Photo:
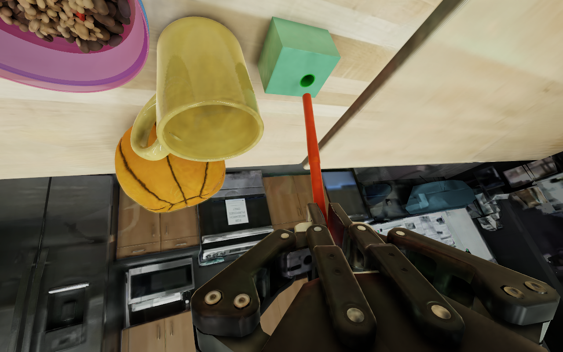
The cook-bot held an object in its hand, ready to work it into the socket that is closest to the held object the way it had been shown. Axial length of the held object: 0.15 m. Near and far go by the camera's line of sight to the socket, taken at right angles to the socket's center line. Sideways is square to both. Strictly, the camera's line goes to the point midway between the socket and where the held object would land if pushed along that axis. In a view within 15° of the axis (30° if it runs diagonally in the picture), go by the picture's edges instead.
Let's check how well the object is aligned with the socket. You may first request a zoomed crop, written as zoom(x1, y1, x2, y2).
zoom(260, 40, 360, 140)
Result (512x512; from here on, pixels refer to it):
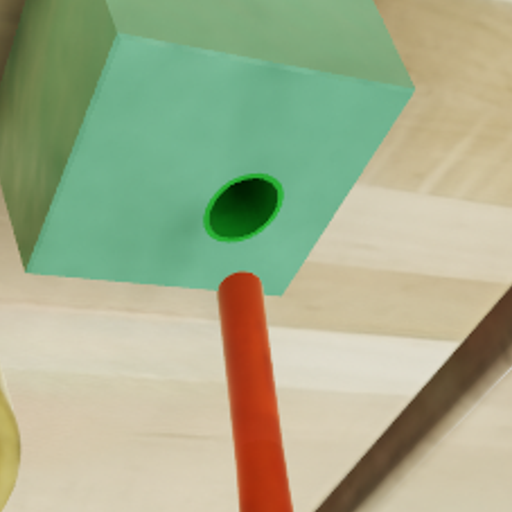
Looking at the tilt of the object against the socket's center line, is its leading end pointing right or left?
Right
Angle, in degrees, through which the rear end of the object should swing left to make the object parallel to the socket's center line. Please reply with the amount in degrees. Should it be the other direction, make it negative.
-9
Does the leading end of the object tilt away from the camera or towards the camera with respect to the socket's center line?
Away
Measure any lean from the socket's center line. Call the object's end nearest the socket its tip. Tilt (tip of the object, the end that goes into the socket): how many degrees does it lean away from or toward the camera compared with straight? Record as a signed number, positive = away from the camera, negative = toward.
11°
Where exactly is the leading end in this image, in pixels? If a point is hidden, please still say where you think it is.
(239, 291)
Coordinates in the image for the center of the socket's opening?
(243, 209)
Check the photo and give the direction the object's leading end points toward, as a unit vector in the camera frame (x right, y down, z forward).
[-0.03, -0.87, 0.50]
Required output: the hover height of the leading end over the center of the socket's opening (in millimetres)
20.2 mm
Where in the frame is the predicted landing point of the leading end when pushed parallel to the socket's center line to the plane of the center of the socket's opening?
(212, 217)
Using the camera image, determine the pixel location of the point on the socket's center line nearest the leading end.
(271, 282)
